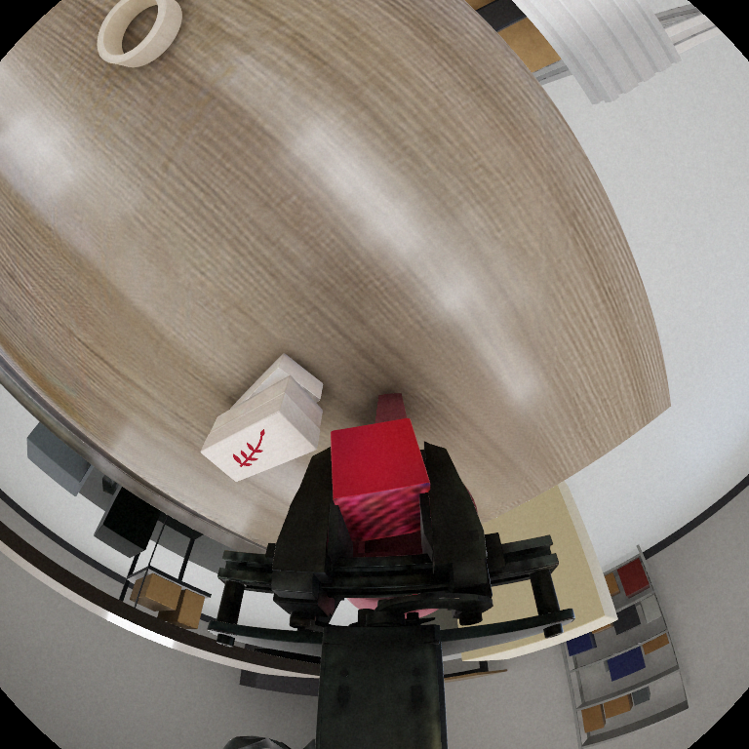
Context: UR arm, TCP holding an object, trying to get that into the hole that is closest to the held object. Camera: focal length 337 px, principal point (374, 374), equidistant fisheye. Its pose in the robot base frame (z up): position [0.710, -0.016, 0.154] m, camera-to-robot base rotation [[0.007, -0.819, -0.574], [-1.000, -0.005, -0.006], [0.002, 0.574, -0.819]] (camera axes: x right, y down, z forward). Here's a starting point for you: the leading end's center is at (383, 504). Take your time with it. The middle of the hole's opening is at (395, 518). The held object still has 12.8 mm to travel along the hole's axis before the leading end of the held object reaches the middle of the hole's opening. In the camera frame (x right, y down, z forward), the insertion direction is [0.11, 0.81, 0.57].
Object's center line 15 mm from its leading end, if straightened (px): (380, 481)
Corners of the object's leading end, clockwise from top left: (344, 480), (413, 468), (429, 529), (349, 543)
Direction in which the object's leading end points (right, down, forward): [0.11, 0.83, 0.55]
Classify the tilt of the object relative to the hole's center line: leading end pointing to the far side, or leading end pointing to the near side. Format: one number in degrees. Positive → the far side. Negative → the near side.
-1
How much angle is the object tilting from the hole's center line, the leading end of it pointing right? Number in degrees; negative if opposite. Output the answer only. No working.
0
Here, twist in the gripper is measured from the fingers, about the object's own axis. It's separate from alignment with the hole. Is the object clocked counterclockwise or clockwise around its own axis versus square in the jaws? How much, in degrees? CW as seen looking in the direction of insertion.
8° counterclockwise
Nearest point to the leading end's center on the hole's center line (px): (393, 501)
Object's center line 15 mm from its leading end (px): (379, 480)
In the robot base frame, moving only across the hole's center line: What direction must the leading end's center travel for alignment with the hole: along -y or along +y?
-y
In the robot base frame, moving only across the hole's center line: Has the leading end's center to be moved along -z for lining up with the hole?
Yes
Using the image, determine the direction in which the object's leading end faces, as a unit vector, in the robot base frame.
[-0.99, -0.12, 0.02]
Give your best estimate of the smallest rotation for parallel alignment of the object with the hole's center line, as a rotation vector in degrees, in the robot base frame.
[0, -1, 0]
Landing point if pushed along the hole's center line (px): (386, 520)
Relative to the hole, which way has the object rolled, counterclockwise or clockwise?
Counterclockwise
